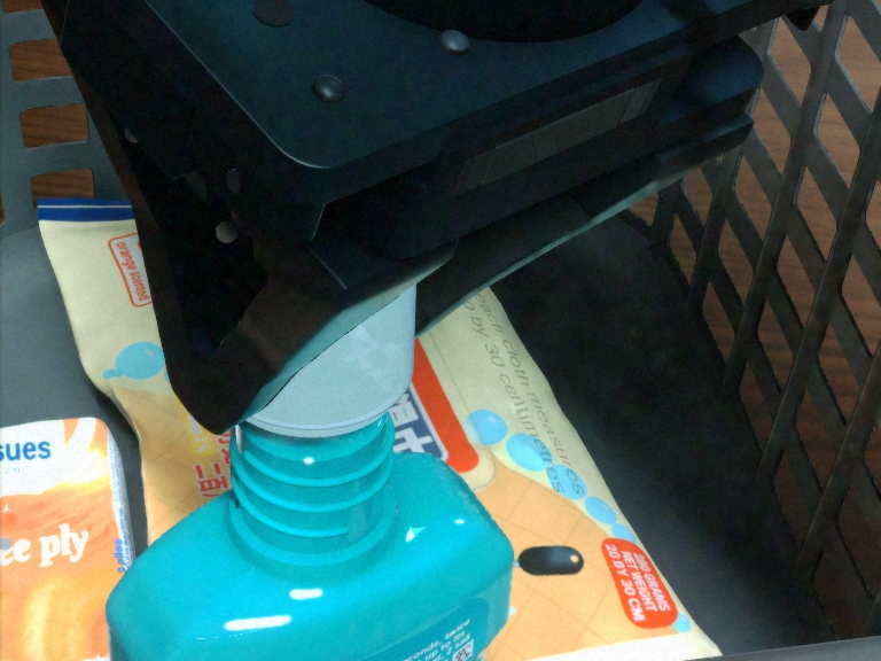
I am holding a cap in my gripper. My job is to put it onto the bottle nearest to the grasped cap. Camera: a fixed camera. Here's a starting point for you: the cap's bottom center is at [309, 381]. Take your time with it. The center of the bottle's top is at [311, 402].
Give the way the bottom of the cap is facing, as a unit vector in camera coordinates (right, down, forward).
[-0.06, 0.81, 0.58]
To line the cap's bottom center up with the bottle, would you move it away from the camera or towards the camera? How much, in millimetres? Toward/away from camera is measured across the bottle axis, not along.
2.6 mm away
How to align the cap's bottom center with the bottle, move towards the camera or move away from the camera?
Away
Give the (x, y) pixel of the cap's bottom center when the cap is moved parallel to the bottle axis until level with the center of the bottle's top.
[310, 413]
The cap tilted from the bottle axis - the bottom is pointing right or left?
Left
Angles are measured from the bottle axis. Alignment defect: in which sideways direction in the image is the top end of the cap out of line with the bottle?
Right
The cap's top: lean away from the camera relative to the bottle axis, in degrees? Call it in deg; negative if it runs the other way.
5.5
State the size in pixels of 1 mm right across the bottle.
5.8
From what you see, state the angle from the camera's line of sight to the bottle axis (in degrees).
46.4
